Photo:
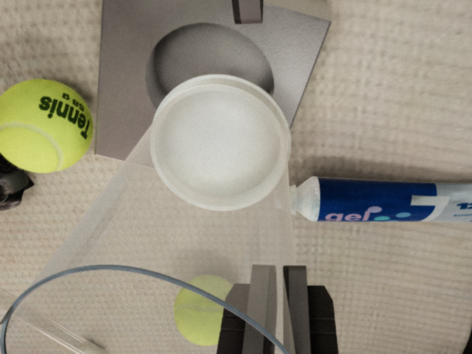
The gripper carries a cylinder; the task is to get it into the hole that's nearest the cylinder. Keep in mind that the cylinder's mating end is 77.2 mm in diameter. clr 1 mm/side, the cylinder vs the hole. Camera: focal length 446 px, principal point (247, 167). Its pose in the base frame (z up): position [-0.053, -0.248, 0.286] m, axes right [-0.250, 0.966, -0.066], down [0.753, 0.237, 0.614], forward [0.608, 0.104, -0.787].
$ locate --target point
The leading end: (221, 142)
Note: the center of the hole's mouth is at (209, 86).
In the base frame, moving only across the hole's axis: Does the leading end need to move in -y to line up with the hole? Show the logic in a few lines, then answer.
Move right ≈ -14.0 mm, along [-0.01, 1.00, 0.00]
Move away from the camera ≈ -8.4 mm, along [1.00, 0.01, 0.00]
y: -14.0 × 1.0 + -8.4 × 0.01 = -14.1 mm
So: yes
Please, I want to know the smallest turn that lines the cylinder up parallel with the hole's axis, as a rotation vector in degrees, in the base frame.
[-4, 11, 0]
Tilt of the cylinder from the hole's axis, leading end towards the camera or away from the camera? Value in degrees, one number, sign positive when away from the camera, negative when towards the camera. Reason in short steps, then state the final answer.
If it were straight, the cylinder would be seen about 35° from end-on
It's seen about 24° from end-on
Its back end leans 35 - 24 = 11° towards the camera, so its leading end points away from the camera
So: 11
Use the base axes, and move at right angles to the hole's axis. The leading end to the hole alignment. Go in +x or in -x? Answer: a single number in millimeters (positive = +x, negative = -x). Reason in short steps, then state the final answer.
Move right ≈ -14.0 mm, along [-0.01, 1.00, 0.00]
Move away from the camera ≈ -8.4 mm, along [1.00, 0.01, 0.00]
x: -14.0 × -0.01 + -8.4 × 1.0 = -8.3 mm
So: -8.3
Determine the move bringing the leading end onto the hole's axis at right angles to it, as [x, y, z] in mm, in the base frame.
[-8.3, -14.1, 0.0]
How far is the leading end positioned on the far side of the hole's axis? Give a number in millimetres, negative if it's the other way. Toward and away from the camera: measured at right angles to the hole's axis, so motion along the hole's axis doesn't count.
8.4
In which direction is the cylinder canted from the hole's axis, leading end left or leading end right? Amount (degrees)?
right, 4°
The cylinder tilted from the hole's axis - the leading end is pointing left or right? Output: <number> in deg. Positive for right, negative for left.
4
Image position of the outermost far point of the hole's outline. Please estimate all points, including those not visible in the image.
(198, 137)
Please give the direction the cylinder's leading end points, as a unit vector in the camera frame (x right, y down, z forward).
[0.08, -0.44, 0.89]
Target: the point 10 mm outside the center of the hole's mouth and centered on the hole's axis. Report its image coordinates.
(207, 94)
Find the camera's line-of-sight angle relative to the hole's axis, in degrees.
29°
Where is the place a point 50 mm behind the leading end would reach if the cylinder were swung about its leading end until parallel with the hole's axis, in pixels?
(208, 203)
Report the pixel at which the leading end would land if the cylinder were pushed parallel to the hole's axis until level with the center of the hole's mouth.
(228, 103)
